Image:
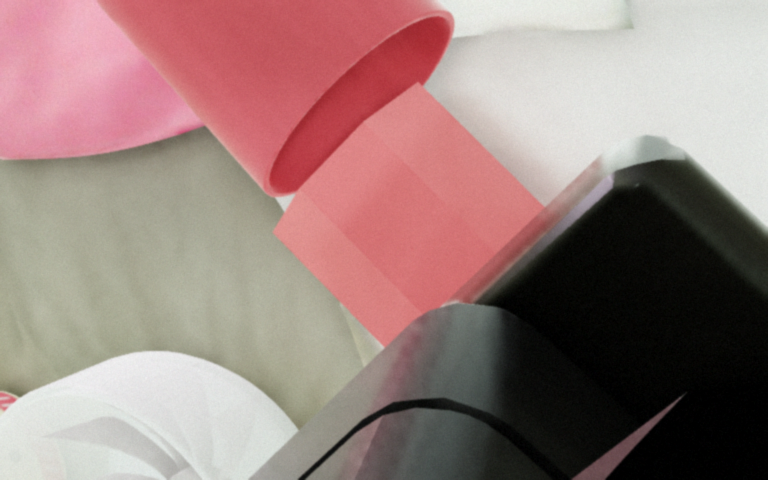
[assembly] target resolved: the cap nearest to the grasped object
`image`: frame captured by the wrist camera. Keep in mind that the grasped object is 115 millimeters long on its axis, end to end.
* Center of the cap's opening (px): x=361, y=108
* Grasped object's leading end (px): x=352, y=160
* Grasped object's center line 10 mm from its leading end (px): x=405, y=214
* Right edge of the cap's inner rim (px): x=449, y=24
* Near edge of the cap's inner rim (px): x=338, y=79
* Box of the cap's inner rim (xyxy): [270, 17, 449, 193]
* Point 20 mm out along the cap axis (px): x=465, y=217
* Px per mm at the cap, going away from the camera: 2.1
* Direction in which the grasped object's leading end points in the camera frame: [-0.70, -0.71, 0.08]
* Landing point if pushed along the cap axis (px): x=330, y=137
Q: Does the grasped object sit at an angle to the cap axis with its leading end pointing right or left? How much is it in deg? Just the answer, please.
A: 1 degree left
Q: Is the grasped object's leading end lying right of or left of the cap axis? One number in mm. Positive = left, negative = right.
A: 6
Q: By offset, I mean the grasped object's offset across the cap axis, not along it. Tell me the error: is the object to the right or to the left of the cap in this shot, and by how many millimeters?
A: To the left, 6 millimeters
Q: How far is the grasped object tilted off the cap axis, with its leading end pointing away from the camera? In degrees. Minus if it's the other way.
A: -4
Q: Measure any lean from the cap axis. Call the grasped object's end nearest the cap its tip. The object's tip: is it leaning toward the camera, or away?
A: toward
